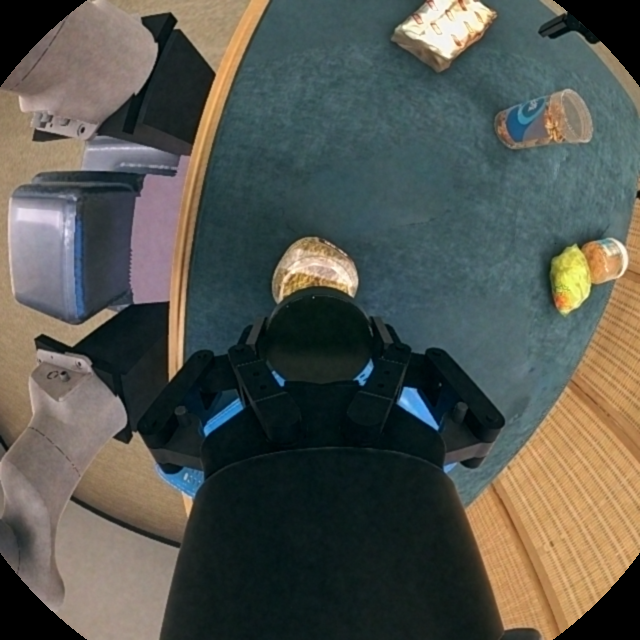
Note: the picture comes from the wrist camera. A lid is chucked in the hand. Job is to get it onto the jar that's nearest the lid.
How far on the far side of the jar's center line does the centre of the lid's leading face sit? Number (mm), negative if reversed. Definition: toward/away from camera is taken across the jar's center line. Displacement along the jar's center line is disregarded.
+7.5
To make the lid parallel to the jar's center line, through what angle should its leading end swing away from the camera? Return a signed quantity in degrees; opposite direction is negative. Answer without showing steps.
+1
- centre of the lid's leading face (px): (318, 334)
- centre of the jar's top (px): (315, 299)
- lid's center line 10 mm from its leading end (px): (319, 341)
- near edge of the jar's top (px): (313, 263)
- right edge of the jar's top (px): (352, 297)
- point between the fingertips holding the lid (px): (318, 330)
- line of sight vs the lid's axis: 27°
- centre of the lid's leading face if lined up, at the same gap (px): (317, 323)
